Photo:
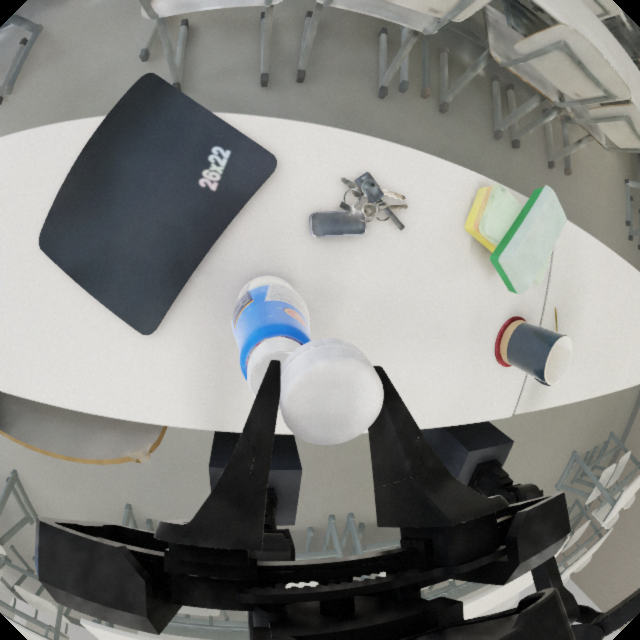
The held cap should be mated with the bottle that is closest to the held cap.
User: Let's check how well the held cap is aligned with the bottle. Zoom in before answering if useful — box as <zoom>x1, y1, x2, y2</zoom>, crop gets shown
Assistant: <zoom>220, 290, 460, 530</zoom>
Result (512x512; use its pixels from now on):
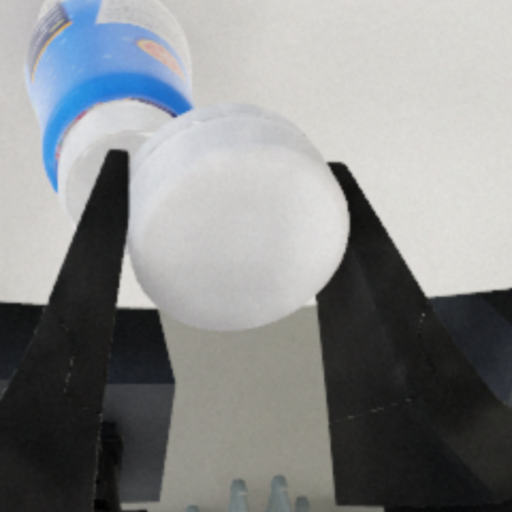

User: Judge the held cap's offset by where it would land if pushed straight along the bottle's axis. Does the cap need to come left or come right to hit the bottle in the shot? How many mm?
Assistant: Left, 18.3 mm

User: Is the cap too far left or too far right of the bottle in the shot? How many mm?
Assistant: Right, 18.3 mm

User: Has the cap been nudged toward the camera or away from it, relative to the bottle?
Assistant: Toward it

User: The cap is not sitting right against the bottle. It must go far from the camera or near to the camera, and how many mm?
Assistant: Far from the camera, by 2.4 mm.

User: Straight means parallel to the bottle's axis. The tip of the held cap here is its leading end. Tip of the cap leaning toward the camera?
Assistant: Yes

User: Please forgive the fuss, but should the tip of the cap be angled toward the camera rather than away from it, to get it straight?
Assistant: No

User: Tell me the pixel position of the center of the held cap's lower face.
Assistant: [223, 194]

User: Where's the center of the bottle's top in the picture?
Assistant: [132, 193]

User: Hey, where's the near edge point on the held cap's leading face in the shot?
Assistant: [195, 106]

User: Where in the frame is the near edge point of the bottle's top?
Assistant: [108, 130]

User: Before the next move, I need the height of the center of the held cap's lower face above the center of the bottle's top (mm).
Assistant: 20.0 mm

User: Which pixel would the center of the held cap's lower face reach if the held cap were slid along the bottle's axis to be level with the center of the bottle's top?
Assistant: [204, 158]

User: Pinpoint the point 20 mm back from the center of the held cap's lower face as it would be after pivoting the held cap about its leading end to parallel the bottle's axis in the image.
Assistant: [248, 242]

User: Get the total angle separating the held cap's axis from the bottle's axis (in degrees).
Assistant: 4 degrees
